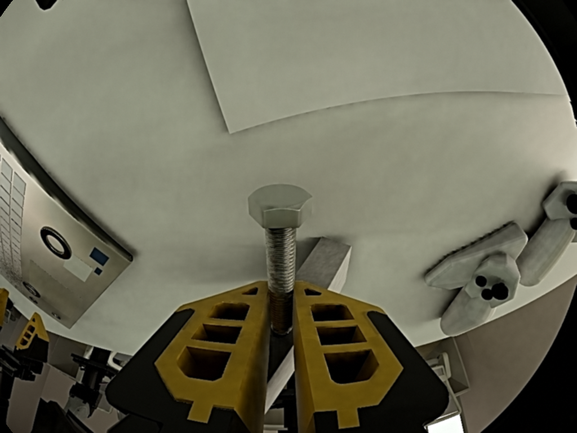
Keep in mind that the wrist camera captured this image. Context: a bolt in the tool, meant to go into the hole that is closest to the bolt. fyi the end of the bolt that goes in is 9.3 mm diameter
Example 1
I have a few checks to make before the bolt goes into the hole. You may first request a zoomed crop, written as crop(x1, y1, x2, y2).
crop(220, 260, 320, 360)
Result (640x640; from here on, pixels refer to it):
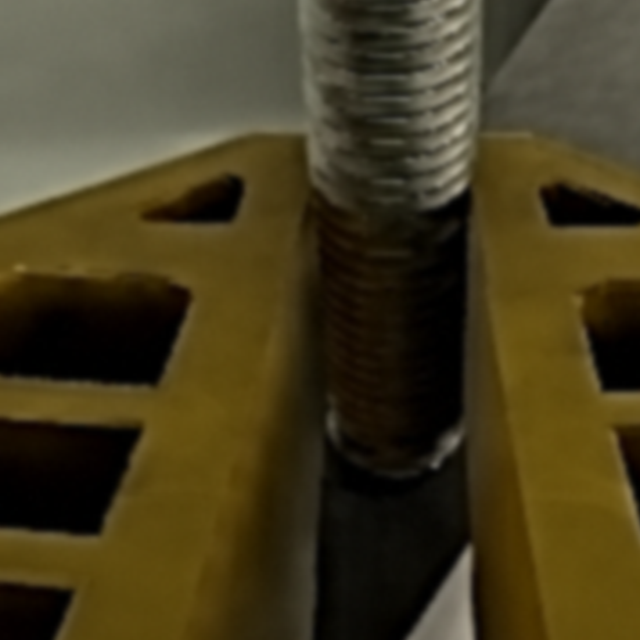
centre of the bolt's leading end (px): (397, 427)
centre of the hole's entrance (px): (380, 431)
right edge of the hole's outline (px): (452, 418)
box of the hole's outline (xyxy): [306, 369, 453, 497]
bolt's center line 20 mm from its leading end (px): (394, 237)
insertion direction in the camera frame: [0.06, 0.79, 0.61]
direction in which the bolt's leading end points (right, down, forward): [-0.01, 0.87, 0.50]
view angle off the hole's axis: 27°
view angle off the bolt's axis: 34°
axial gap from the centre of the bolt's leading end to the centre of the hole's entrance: 4.6 mm
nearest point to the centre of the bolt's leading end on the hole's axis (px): (374, 403)
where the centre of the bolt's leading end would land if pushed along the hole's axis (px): (402, 455)

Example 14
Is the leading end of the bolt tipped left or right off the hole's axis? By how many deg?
5° left

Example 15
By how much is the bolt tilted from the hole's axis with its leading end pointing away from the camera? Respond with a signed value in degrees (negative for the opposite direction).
-7

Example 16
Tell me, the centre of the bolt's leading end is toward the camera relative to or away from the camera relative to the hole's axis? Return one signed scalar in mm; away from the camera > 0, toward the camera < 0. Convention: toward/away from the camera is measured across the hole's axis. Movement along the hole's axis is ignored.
-2.2

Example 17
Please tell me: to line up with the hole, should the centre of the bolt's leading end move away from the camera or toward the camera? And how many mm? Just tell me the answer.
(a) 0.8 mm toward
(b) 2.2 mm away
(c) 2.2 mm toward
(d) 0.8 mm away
b
